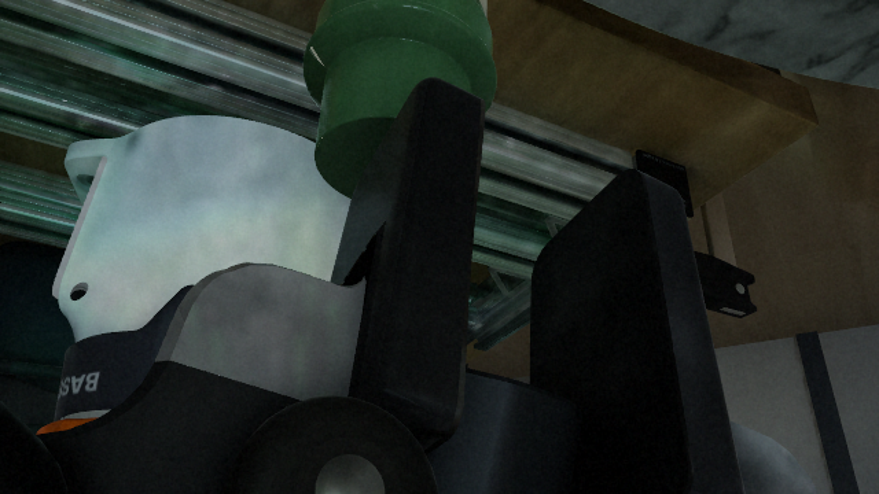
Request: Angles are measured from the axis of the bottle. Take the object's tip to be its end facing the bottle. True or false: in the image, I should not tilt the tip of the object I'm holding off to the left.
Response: False
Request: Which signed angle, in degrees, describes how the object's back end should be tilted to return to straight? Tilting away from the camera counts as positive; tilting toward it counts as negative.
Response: -10°
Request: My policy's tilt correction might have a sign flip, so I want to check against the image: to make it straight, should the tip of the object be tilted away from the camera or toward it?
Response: The tip should be tilted away from the camera.
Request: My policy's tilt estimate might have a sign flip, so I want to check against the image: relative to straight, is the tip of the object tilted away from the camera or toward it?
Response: The tip is tilted toward the camera.
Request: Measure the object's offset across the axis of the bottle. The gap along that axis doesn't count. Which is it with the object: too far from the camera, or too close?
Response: Too close to the camera, 4 mm.
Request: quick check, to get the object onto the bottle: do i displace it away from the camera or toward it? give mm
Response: away from the camera, 4 mm
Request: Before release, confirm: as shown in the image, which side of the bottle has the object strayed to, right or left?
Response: Right
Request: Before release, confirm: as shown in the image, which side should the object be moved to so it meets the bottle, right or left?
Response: Left
